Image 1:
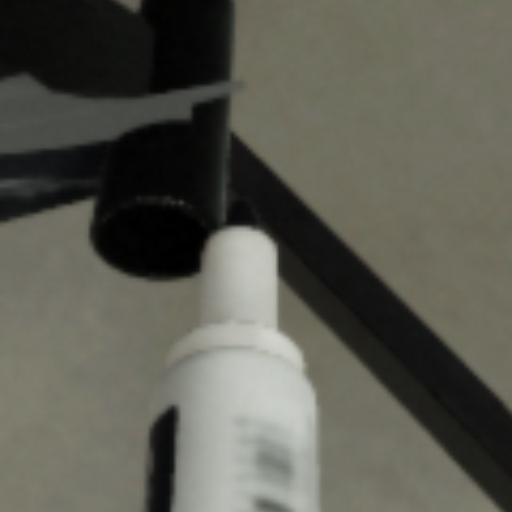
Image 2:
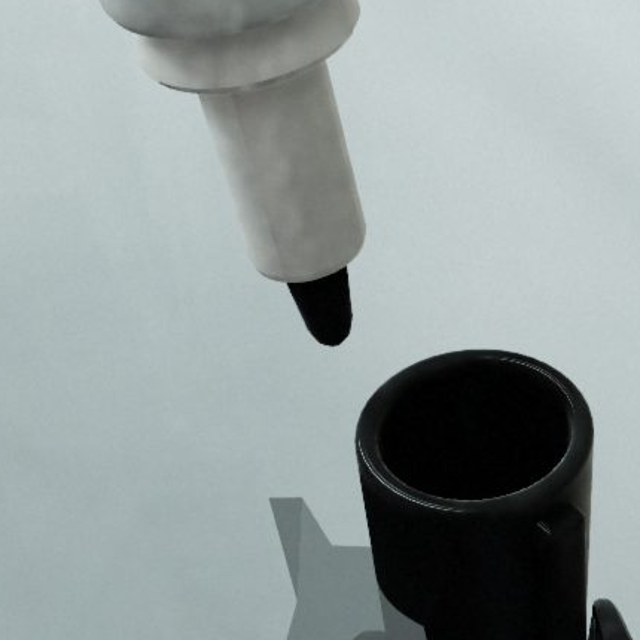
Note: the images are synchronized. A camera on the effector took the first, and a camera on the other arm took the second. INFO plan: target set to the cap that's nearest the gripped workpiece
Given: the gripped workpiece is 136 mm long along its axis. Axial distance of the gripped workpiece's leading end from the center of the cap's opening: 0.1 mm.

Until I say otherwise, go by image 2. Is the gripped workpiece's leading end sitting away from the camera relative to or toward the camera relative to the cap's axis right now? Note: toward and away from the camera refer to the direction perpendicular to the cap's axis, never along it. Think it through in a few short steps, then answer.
Image 2: leading end at (335, 342), cap at (474, 424)
Image 1: leading end at (241, 199), cap at (155, 241)
Let g be the gap along the axis, d the offset away from image 2's camera, and s the offset to the right in image 2
s ≈ -8.1 mm
In image 2 it looks 5.7 mm out along the axis: 0.73 g + 0.68 d + 0.04 s = 5.7
In image 1 it looks 8.2 mm across the axis (right is positive): 1.0 d + 0.06 s = 8.2
Solving: g = 0.2 mm, d = 8.7 mm
Answer: Away
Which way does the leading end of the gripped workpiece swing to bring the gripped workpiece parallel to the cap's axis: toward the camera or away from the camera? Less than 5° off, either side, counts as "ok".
ok
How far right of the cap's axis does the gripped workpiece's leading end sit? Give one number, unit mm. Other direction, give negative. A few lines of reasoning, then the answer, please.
Leading end at (335, 342), cap at (474, 424)
Gap along the axis ≈ 0.1 mm
Pushed straight in, it lands at (335, 343)
Its miss has a component of 131.9 px left
Scale that way ≈ 16.27 px/mm
Offset = 131.9 / 16.27 = 8.1 mm
Answer: -8.1
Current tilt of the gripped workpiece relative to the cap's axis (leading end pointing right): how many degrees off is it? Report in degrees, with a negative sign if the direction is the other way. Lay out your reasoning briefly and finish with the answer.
Leading end at (335, 342)
20 mm back along its center line: (261, 74)
If it were straight, that would be at (307, 73)
The difference has a component of 46.2 px left
At about 17.56 px/mm, that's 46.2 / 17.56 = 2.6 mm
Its tail end leans asin(2.6 / 20) = 7° that way, so its leading end points right
Answer: 7
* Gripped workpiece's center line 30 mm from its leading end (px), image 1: (233, 428)
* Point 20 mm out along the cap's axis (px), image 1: (137, 400)
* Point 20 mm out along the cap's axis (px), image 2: (460, 145)
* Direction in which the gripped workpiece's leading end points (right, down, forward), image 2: [0.15, 0.85, 0.50]
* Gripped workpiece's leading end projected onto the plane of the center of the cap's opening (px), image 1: (241, 199)
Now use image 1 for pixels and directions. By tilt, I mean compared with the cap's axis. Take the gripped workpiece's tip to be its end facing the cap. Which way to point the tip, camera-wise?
Toward the camera.
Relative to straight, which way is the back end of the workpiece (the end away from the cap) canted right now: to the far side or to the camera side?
Camera side
